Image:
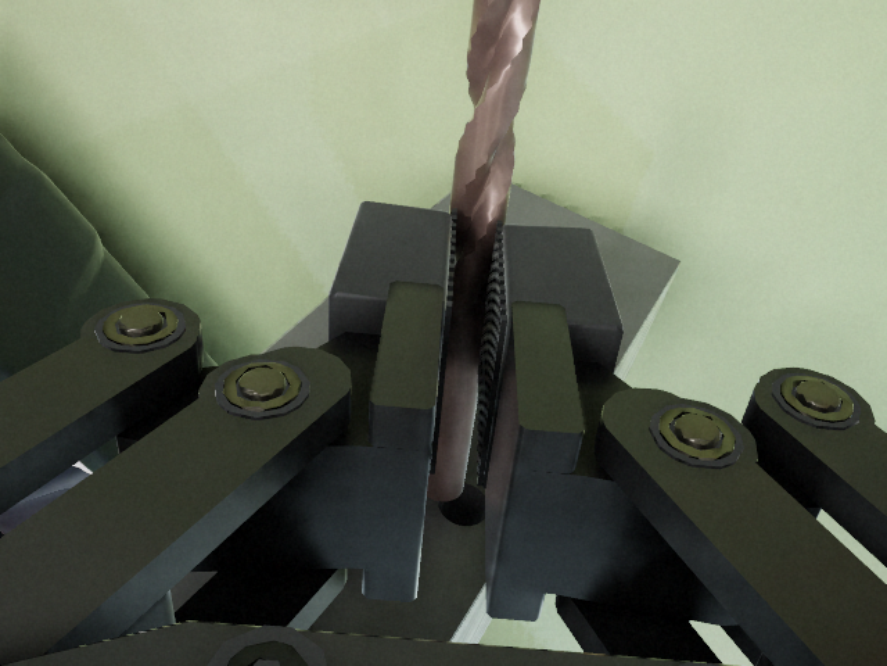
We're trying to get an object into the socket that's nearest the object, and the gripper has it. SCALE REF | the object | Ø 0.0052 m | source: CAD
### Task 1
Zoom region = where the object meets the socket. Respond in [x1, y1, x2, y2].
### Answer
[270, 300, 620, 650]
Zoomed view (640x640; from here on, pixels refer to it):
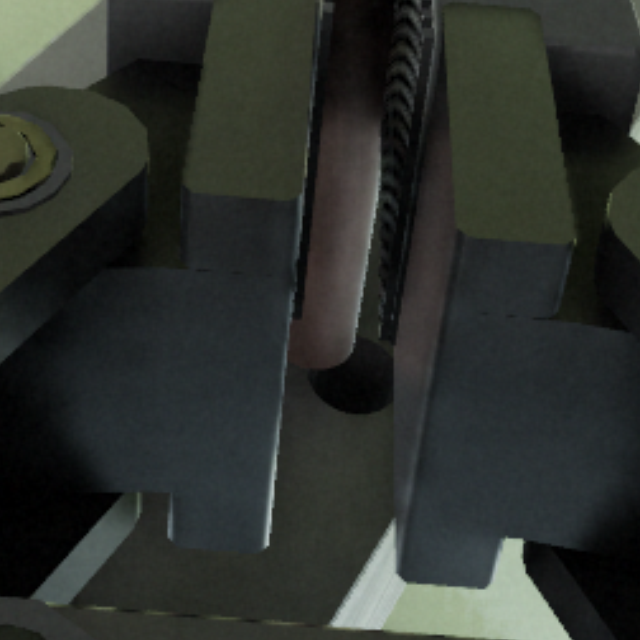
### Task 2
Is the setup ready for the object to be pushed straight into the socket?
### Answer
No. Tilt the object's rear end 6.1 degrees to the right and 7.4 degrees nearer to the camera, pivoting on its leading end. Shift the object 3.1 mm to the right. Then push it straight in.
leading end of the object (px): [312, 339]
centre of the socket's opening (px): [353, 373]
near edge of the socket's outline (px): [342, 412]
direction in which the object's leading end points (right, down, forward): [-0.10, 0.82, 0.56]
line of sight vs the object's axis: 45.0 degrees
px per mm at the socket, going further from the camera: 13.0
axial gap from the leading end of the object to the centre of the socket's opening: 1.8 mm
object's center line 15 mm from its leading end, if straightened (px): [358, 180]
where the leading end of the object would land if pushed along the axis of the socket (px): [308, 355]
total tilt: 9.6 degrees
